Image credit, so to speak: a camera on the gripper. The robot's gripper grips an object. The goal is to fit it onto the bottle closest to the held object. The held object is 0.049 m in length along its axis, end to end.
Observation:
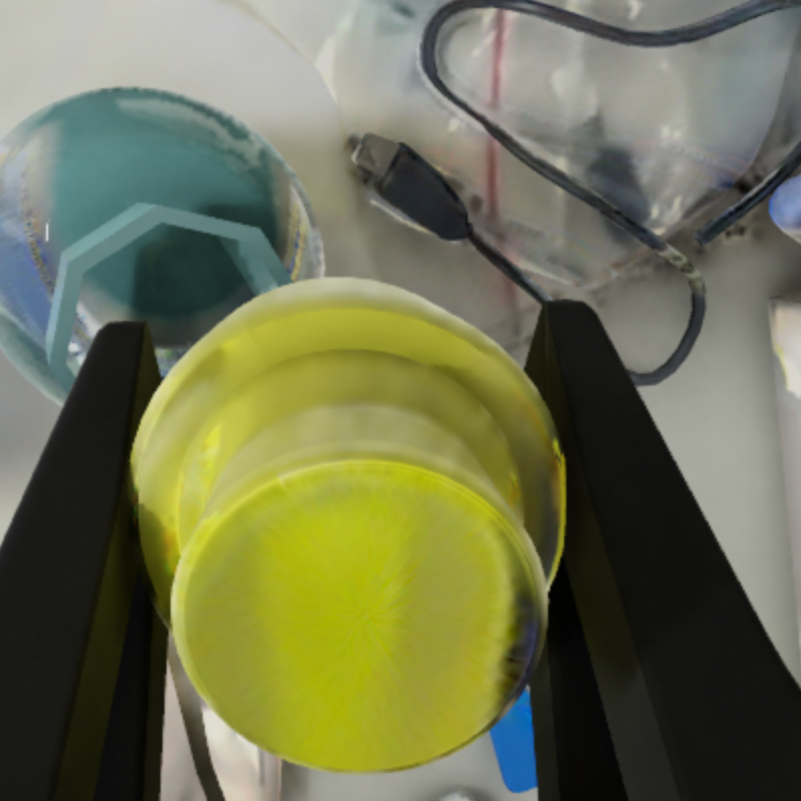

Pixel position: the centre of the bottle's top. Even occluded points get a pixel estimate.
[184, 341]
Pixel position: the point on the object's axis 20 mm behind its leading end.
[347, 504]
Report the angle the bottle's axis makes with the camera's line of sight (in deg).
9
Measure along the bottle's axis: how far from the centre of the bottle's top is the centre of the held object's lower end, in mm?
Can't tell exactly when looking along the axis: roughly 8 to 21 mm. A look from the side would settle it.
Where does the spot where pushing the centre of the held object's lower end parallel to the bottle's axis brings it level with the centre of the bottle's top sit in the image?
[306, 427]
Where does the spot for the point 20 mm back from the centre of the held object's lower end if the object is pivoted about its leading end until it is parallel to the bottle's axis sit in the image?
[409, 515]
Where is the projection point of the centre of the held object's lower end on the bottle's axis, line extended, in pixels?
[204, 360]
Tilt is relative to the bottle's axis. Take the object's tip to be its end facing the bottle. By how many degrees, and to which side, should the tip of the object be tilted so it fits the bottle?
12° to the left
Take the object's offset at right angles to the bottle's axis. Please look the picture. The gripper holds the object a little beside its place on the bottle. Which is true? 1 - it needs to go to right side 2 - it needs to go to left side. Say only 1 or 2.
2
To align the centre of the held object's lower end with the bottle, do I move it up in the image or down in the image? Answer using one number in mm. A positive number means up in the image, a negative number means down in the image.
8
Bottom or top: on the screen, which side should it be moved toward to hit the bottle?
top
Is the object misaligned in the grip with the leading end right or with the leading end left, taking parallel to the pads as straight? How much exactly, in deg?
0°
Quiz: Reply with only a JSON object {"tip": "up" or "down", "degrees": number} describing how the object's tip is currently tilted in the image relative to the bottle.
{"tip": "down", "degrees": 3}
